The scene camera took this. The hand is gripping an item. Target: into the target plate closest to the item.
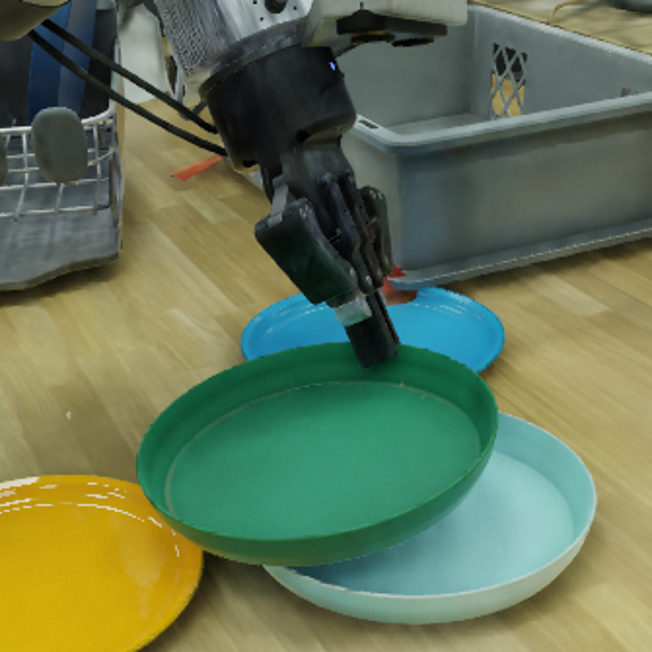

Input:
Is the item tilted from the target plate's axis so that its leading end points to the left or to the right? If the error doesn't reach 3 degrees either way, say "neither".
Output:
right

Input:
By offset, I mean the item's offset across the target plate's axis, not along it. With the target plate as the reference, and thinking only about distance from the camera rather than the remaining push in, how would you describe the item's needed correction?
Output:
Closer to the camera

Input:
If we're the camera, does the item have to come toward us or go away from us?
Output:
toward us

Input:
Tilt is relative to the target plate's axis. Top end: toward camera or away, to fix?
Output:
away

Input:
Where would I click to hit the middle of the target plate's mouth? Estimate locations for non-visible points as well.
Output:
(412, 485)

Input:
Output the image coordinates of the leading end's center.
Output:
(321, 465)

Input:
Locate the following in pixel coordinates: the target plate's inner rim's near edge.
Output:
(422, 595)

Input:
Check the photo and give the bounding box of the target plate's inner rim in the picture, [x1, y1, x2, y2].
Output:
[237, 401, 591, 594]

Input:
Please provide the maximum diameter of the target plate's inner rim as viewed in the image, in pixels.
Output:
355

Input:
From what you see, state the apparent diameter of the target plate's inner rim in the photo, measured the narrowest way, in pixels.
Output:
194

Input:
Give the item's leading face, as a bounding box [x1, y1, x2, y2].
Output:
[161, 383, 485, 568]

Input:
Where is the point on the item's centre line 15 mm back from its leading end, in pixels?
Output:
(316, 441)

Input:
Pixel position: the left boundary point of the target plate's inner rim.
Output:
(236, 490)

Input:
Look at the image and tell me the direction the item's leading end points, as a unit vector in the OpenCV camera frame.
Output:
[0.16, 0.85, 0.51]

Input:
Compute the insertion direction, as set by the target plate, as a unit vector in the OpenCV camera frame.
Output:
[0.06, 0.87, 0.49]

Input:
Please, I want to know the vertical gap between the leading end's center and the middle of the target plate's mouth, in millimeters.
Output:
11.0

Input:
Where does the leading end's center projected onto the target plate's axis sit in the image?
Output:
(411, 467)
